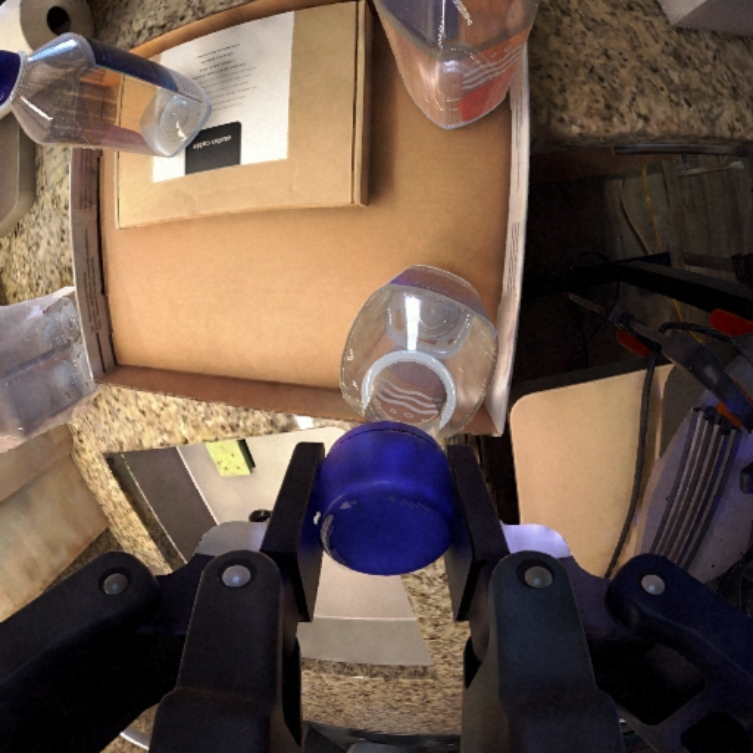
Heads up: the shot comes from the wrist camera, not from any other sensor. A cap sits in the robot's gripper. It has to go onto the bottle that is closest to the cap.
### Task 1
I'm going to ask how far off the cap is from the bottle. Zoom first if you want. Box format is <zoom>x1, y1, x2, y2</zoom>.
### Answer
<zoom>170, 320, 440, 590</zoom>
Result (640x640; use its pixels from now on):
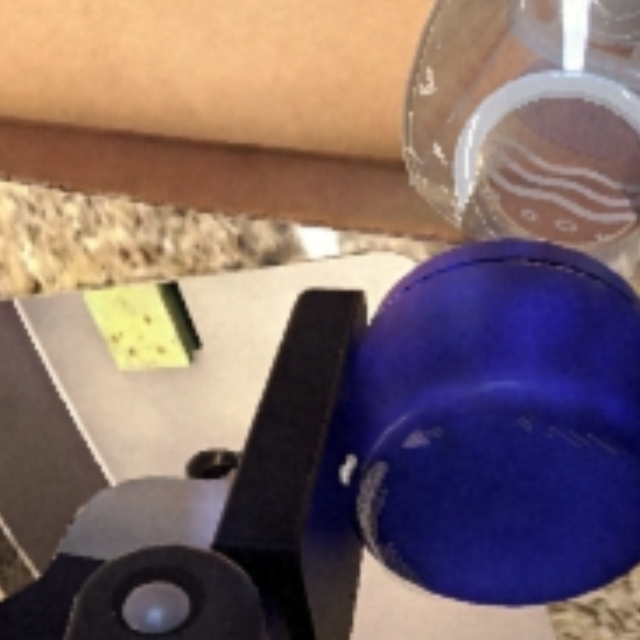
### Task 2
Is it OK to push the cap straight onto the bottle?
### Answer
Not yet. Tilt the cap's back end 9.4 deg left, pivoting on its leading end. Then slide it straight on.
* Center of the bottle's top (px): (549,240)
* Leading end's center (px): (512,358)
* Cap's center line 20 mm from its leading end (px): (509,506)
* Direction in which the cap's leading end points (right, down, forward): [0.03, -0.41, 0.91]
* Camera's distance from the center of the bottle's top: 11.4 cm
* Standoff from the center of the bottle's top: 26.6 mm
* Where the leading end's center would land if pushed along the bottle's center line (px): (547,236)
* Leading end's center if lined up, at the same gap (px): (514,362)
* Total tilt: 9.5 deg
